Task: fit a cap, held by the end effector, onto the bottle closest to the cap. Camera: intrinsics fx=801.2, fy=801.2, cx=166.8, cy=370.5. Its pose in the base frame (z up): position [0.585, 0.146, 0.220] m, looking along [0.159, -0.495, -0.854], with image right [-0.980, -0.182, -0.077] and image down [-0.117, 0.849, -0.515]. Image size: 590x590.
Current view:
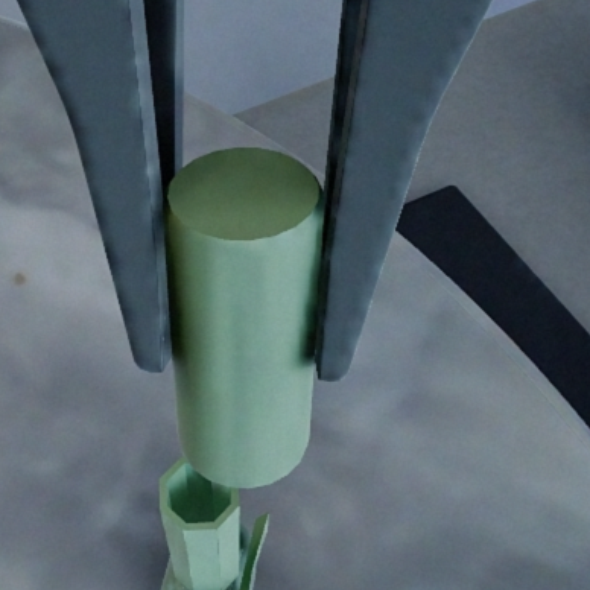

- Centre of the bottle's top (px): x=198, y=491
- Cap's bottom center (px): x=242, y=433
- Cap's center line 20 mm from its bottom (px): x=242, y=349
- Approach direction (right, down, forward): [0.08, 0.51, 0.85]
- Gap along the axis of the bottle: 27.2 mm
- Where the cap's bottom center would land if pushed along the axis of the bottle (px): x=242, y=498
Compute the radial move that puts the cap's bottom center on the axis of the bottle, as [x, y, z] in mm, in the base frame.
[8.2, -0.1, 0.0]
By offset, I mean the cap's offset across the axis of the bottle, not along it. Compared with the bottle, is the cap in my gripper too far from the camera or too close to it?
It's too close to the camera.
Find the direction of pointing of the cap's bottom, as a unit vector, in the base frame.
[-0.03, 0.16, -0.99]
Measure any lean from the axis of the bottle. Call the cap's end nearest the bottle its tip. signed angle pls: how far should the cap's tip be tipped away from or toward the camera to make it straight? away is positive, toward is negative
+9°
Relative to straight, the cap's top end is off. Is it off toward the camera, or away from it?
away
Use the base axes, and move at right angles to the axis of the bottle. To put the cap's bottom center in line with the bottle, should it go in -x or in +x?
+x
